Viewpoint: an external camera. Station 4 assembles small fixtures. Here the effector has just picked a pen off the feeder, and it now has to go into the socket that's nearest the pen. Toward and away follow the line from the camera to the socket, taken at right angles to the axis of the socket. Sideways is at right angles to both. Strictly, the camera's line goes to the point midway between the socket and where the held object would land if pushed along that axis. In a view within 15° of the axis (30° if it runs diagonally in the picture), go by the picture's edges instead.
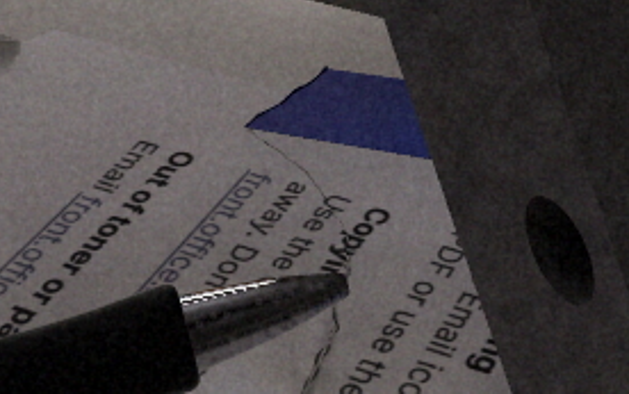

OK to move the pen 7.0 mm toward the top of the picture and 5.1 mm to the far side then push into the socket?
No. That move goes the wrong way. Tilt the pen's tail end 7° toward the bottom of the picture and 12° to the near side, pivoting on its leading end. Move the pen 7.0 mm toward the bottom of the picture and 5.1 mm to the far side. Then guide it straight in.
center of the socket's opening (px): (558, 250)
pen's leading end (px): (346, 283)
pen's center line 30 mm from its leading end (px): (75, 369)
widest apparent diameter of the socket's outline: 119 px
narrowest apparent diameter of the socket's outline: 51 px
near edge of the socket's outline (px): (583, 240)
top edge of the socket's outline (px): (533, 196)
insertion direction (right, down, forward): [0.83, -0.30, 0.48]
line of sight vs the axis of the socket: 64°
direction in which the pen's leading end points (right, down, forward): [0.93, -0.25, 0.26]
